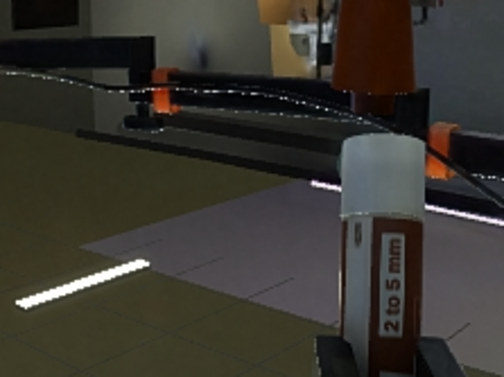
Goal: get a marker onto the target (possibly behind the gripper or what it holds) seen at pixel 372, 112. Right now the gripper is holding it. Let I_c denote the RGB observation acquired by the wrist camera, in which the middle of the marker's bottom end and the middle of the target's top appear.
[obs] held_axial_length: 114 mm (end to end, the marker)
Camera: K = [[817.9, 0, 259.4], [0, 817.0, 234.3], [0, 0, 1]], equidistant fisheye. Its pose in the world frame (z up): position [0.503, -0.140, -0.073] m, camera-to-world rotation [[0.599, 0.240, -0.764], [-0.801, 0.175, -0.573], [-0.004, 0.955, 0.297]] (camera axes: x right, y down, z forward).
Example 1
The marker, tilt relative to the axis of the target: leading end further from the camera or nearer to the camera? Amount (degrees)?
Further, 25°
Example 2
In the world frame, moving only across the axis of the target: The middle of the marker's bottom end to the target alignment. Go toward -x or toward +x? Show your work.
Move to the right ≈ -2.7 mm, along [0.71, -0.70, 0.00]
Move further from the camera ≈ 5.9 mm, along [-0.70, -0.71, 0.00]
x: -2.7 × 0.71 + 5.9 × -0.7 = -6.0 mm
=> -x
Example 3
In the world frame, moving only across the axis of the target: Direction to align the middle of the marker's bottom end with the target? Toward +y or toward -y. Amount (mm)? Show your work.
Move to the right ≈ -2.7 mm, along [0.71, -0.70, 0.00]
Move further from the camera ≈ 5.9 mm, along [-0.70, -0.71, 0.00]
y: -2.7 × -0.7 + 5.9 × -0.71 = -2.3 mm
=> -y, 2.3 mm
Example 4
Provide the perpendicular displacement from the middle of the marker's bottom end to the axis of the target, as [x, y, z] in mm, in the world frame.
[-6.0, -2.3, 0.0]
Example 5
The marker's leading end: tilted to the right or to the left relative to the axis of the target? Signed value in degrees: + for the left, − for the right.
1
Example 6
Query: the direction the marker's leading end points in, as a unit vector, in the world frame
[-0.31, -0.28, -0.91]
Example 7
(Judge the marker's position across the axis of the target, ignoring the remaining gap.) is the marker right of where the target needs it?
yes
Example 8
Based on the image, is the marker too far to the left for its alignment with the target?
No
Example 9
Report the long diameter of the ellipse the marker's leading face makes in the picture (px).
83 px
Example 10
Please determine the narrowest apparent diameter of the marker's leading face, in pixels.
20 px
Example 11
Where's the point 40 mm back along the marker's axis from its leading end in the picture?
[379, 330]
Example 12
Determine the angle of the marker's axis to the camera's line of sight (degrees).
76°
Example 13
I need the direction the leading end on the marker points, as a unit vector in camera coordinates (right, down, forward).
[0.04, -0.99, 0.13]
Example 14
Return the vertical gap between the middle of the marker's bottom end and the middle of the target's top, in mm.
5.9 mm
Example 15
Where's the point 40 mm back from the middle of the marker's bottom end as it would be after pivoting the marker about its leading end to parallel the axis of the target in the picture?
[375, 315]
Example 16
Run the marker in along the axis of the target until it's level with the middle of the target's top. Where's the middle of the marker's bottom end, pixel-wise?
[384, 116]
